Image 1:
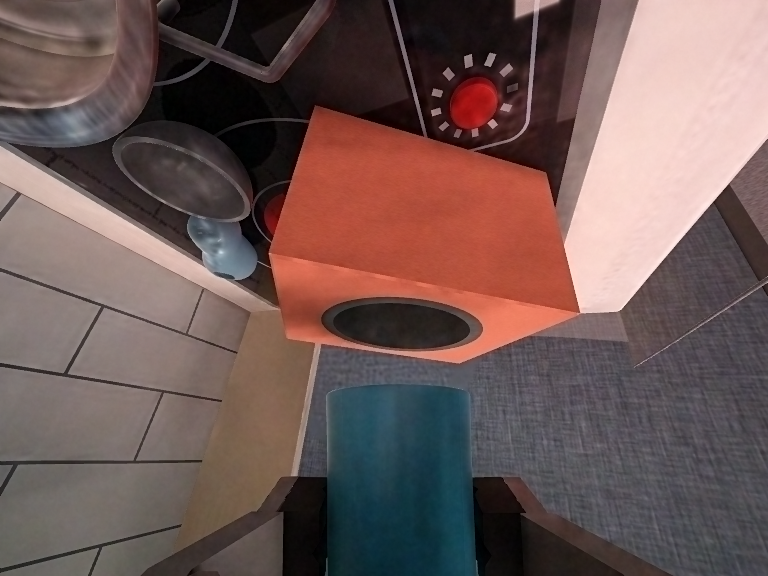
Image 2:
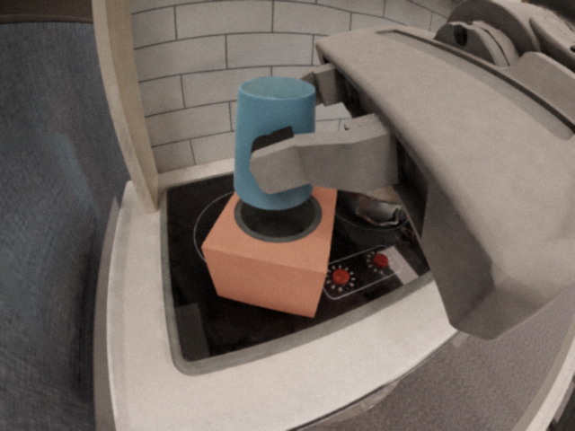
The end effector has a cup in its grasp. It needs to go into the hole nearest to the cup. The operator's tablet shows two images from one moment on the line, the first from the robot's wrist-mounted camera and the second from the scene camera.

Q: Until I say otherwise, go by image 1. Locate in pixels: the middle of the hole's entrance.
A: (400, 330)
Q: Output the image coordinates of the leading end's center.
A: (397, 395)
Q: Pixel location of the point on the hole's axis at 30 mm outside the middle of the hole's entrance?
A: (394, 433)
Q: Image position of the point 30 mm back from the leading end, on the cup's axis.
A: (400, 520)
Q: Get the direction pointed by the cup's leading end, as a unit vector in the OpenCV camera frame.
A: [0.00, -0.88, 0.47]
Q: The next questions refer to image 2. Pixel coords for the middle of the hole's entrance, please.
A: (278, 209)
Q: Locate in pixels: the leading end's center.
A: (273, 181)
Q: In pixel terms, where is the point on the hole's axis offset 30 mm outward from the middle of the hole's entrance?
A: (278, 165)
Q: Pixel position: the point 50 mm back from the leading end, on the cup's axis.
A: (276, 90)
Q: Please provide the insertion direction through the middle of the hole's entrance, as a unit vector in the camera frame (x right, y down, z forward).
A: [-0.04, 0.74, 0.67]
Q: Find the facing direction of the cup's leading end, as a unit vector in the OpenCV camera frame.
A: [-0.06, 0.68, 0.73]
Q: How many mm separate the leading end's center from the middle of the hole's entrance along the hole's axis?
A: 19.8 mm
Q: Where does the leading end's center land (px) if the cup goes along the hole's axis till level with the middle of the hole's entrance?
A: (273, 210)
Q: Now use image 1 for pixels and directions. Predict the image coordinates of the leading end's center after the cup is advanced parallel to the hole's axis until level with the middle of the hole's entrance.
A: (401, 333)
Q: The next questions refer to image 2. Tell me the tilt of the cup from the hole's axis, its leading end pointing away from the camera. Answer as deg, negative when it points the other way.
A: 4.8
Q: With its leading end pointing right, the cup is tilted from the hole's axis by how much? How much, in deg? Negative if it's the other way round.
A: -1.1
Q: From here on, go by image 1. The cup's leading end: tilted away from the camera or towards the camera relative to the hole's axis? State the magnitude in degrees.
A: Away, 1.0°
